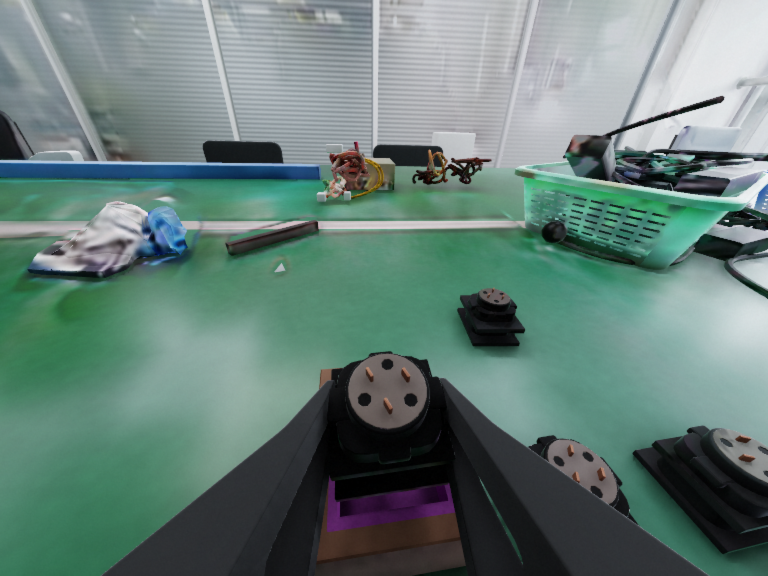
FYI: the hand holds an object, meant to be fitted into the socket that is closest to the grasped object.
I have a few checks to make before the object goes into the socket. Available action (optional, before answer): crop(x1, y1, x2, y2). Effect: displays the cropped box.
crop(230, 236, 570, 576)
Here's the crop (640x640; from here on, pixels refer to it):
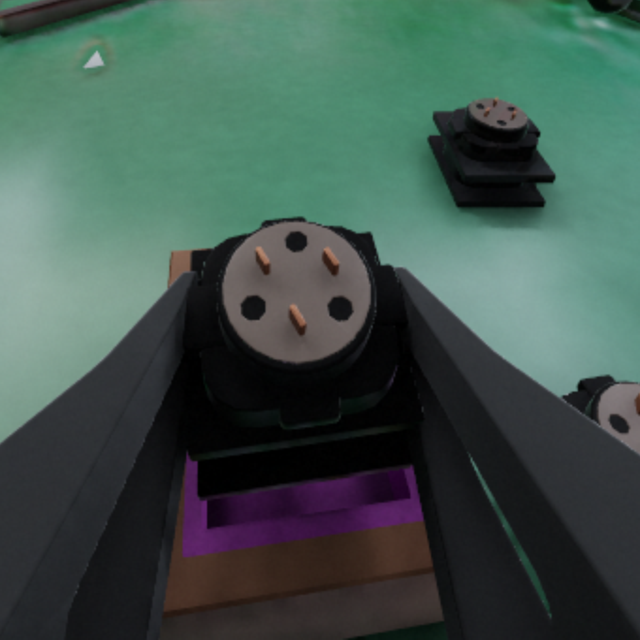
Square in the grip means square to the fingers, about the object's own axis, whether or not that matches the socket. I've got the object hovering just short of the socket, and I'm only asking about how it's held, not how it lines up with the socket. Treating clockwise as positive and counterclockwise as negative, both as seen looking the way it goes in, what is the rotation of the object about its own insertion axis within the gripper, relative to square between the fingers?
-6.4°
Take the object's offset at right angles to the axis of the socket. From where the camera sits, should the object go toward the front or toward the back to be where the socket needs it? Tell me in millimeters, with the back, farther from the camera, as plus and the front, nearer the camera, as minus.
+2 mm
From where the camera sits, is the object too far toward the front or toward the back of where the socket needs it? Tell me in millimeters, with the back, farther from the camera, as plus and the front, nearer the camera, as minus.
-2 mm
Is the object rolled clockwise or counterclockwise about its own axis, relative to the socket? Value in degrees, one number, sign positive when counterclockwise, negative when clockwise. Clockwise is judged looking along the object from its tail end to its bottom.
0.3
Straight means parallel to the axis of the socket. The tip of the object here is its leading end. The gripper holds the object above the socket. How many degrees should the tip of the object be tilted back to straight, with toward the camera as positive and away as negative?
+10.4°
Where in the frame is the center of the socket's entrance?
(294, 396)
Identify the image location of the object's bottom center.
(292, 362)
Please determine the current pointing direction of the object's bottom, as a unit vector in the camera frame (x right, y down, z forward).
[-0.02, 0.74, 0.67]
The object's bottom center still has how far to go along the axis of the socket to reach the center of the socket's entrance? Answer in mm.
17 mm
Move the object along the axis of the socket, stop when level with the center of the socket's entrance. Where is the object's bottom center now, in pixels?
(290, 404)
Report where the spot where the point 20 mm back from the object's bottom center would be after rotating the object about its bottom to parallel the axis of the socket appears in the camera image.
(295, 306)
